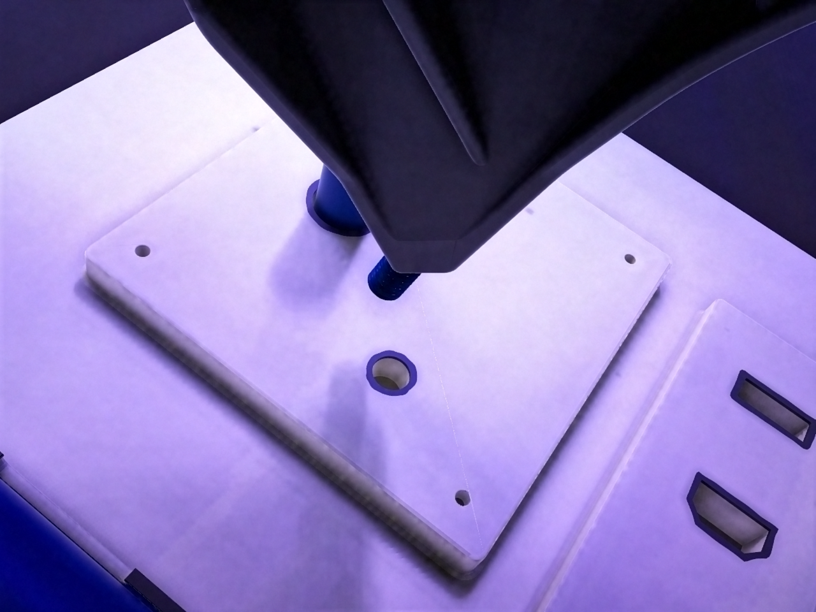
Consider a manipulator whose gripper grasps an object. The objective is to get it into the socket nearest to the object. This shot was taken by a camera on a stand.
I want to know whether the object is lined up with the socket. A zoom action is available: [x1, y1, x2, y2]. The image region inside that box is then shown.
[260, 230, 440, 410]
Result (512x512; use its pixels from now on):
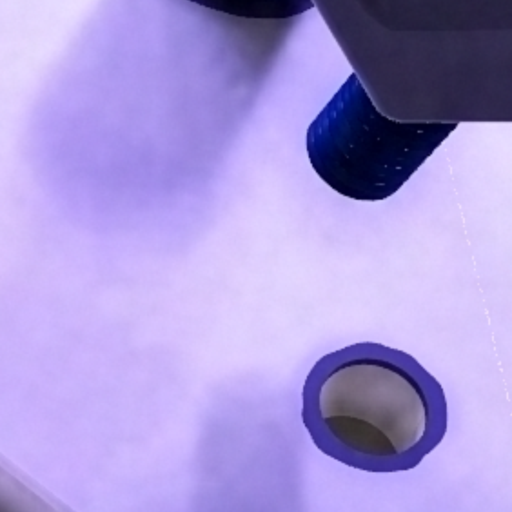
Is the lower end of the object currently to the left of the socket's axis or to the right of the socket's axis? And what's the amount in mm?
Left, 8.9 mm
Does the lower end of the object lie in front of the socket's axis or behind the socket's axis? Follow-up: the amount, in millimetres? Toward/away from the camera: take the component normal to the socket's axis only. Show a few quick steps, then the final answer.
Bottom at (355, 155), socket at (374, 406)
Gap along the axis ≈ 18.9 mm
Pushed straight in, it lands at (302, 291)
Its miss has a component of 77.6 px away from the viewer
Scale that way ≈ 10.38 px/mm
Offset = 77.6 / 10.38 = 7.5 mm
Answer: Behind, 7.5 mm
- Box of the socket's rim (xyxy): [319, 358, 427, 455]
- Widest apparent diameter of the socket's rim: 112 px
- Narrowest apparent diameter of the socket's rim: 93 px
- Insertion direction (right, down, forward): [-0.25, 0.56, 0.79]
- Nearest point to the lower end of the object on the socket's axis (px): (435, 277)
